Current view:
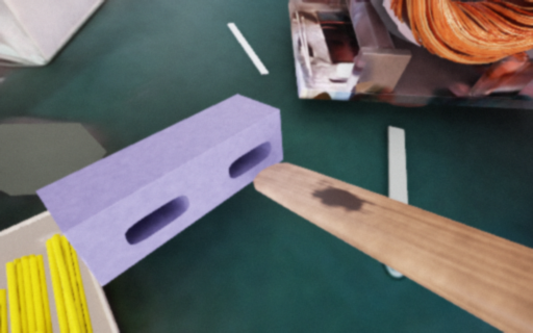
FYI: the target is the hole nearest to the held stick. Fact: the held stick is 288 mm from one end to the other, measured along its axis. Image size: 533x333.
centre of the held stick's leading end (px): (263, 171)
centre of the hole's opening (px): (251, 159)
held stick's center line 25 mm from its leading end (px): (304, 190)
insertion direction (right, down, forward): [-0.71, -0.38, 0.59]
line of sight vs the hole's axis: 51°
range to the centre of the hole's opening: 14.7 cm
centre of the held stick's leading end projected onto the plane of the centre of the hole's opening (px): (253, 165)

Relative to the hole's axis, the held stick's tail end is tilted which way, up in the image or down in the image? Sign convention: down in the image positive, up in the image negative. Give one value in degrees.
-3

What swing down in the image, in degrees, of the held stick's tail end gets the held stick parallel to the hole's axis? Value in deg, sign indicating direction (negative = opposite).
3

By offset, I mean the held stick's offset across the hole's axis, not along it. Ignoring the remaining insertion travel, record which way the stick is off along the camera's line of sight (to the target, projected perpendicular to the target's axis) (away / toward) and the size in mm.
Away, 3.6 mm

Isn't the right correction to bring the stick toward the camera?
Yes

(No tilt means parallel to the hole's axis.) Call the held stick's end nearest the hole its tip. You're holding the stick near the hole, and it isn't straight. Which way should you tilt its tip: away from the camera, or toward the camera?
toward

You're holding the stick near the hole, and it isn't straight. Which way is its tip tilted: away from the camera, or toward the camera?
away
